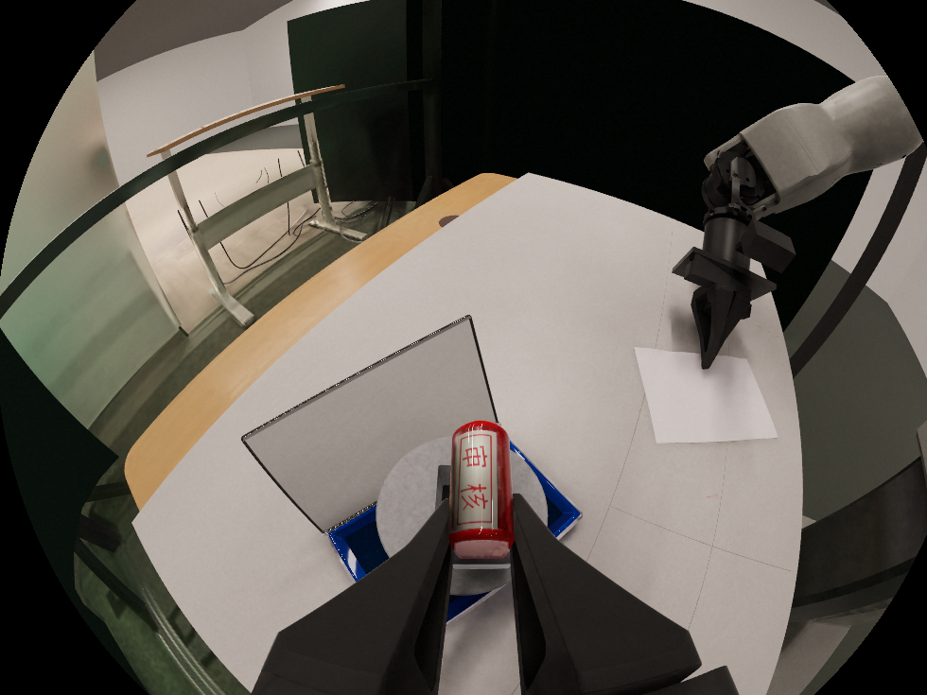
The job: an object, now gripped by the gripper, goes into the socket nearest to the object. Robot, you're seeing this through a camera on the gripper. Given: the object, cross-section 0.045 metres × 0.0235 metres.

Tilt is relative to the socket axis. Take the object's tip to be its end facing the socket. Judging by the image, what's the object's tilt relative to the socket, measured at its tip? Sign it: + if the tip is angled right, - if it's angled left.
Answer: 2°
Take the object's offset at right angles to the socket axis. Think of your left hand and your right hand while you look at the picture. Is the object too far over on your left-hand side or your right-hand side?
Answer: It's too far over on the right-hand side.
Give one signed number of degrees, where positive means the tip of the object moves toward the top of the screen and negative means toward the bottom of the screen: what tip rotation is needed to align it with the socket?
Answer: 2
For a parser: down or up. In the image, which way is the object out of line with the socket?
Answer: down
